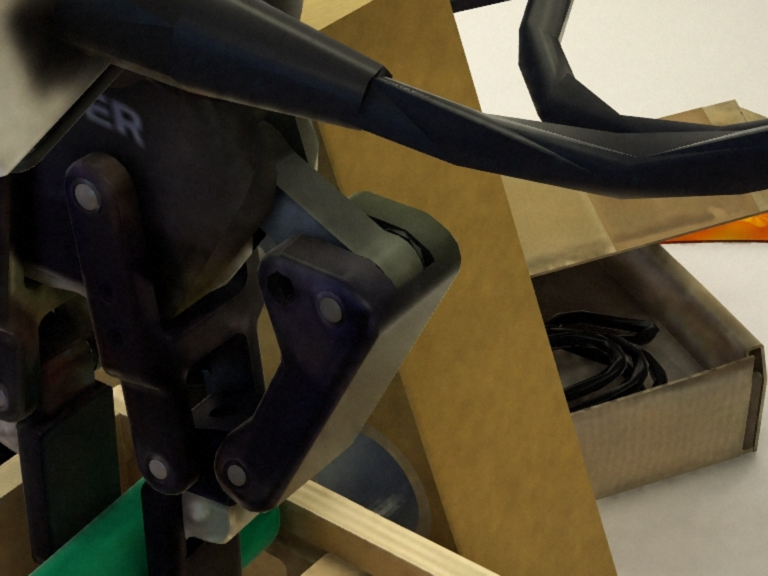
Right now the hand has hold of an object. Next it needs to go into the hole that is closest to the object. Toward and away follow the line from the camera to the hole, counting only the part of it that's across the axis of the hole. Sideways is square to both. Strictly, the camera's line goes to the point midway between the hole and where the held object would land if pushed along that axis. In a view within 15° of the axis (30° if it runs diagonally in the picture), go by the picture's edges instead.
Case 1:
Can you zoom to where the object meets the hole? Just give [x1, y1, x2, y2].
[60, 126, 510, 576]
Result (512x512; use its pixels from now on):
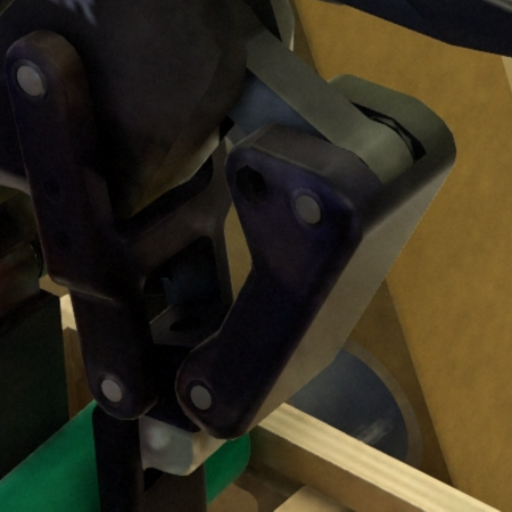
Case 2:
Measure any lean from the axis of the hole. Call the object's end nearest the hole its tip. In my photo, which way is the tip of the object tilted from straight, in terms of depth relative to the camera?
Away from the camera
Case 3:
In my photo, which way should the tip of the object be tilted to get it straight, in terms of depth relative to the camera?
Toward the camera
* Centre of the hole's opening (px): (346, 411)
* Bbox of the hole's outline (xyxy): [288, 343, 408, 477]
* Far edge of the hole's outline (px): (311, 438)
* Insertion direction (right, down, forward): [0.62, -0.45, 0.65]
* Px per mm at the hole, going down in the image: 4.9
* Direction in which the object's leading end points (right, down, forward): [0.55, -0.48, 0.68]
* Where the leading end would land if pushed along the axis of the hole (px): (302, 329)
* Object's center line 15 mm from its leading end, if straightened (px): (138, 457)
